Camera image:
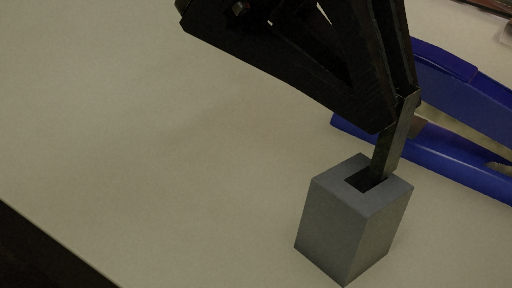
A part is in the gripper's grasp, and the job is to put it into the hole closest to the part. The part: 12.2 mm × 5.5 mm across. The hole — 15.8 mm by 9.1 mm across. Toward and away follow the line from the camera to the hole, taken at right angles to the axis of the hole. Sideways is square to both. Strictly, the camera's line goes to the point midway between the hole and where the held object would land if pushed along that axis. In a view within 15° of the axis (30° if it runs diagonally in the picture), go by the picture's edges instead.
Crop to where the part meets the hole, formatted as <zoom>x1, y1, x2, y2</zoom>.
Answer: <zoom>300, 50, 470, 220</zoom>
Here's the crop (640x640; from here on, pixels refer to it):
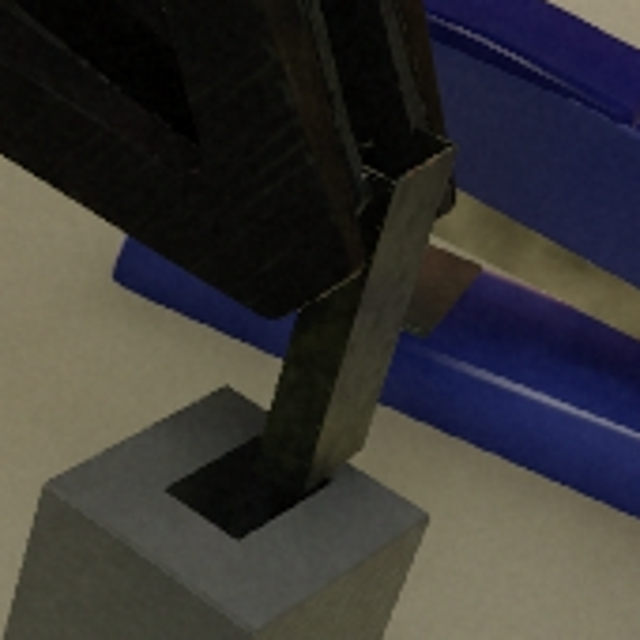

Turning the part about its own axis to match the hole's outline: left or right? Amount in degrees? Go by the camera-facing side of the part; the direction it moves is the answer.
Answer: 4 deg left

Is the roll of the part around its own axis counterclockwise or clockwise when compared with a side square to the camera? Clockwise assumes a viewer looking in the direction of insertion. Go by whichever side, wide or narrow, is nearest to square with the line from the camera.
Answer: Clockwise

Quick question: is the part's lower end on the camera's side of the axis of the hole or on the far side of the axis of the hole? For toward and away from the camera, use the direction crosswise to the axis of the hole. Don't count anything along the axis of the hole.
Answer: Far side

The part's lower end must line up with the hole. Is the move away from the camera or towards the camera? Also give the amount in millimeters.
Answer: 6 mm towards

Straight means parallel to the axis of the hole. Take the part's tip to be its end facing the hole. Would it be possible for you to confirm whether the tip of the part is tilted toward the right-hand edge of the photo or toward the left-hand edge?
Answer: It is tilted toward the right-hand edge.

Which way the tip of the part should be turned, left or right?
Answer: It should be turned to the left.
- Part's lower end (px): [308, 459]
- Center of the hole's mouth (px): [249, 485]
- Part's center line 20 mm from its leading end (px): [361, 285]
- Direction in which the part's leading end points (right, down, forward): [-0.12, 0.84, 0.54]
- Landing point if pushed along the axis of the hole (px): [305, 469]
